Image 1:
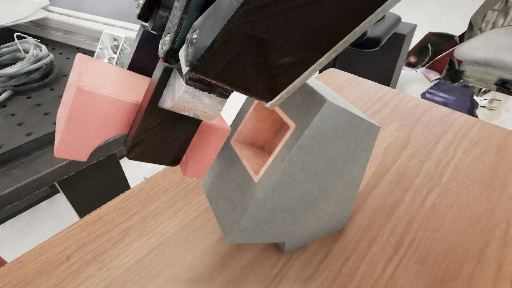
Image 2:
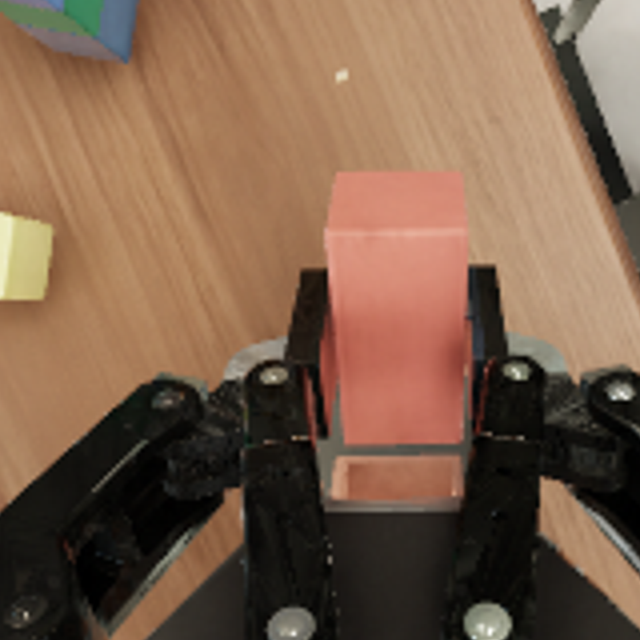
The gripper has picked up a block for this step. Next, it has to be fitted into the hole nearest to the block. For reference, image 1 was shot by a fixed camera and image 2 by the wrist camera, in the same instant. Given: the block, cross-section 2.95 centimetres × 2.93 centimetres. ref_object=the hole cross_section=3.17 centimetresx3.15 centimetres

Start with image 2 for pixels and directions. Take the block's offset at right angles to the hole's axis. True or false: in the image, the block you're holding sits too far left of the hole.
False
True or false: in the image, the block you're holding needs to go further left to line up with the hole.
True
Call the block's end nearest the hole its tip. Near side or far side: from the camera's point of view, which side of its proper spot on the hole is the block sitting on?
Far side
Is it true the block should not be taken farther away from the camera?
Yes
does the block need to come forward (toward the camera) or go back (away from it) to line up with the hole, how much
forward, 10.6 mm
